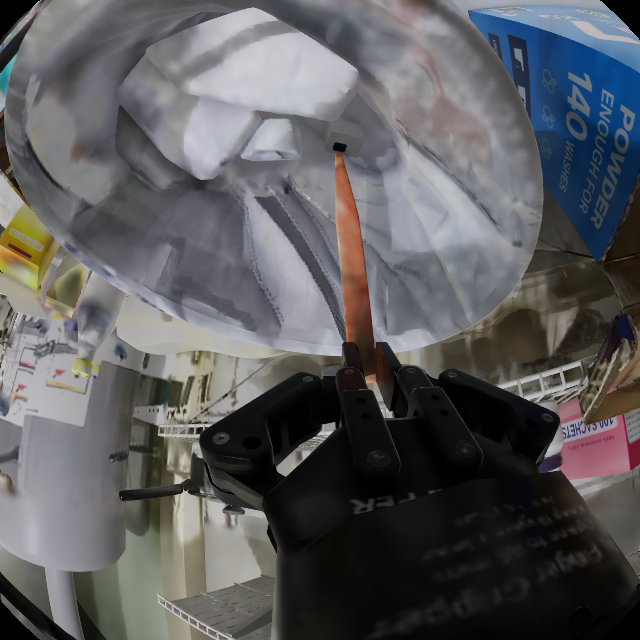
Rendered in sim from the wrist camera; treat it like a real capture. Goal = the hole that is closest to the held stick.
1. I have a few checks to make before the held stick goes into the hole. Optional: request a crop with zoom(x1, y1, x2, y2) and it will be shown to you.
zoom(280, 110, 380, 210)
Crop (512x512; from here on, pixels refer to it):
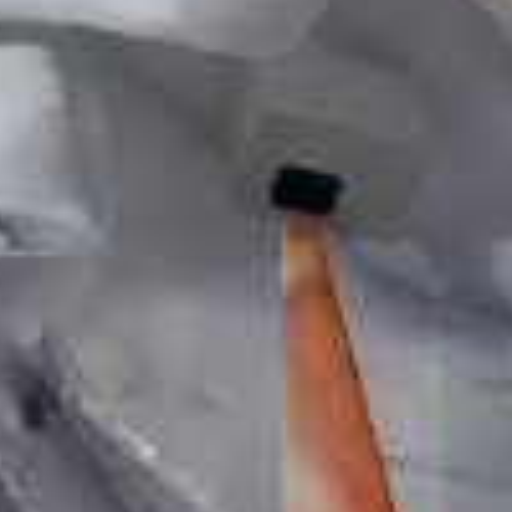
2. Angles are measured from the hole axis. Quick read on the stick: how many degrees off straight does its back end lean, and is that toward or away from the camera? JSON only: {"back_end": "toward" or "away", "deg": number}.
{"back_end": "away", "deg": 7}
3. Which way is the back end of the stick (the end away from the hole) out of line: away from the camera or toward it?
Away from the camera
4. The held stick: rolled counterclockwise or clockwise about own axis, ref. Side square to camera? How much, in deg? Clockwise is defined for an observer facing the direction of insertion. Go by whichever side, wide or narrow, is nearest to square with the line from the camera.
Unclear from this view: probably between 27 degrees clockwise and 2 degrees counterclockwise. A closer look or another angle would help.
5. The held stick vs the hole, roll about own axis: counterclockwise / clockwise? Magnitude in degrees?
Can't tell exactly from this view: somewhere between 9 degrees clockwise and 20 degrees counterclockwise. A closer look or another angle would help.
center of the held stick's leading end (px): [298, 227]
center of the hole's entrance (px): [305, 191]
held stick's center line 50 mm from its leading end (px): [322, 403]
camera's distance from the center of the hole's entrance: 30.4 cm
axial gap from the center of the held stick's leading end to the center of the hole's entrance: 1.50 cm
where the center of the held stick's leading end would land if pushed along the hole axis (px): [293, 191]
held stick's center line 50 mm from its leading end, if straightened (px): [318, 374]
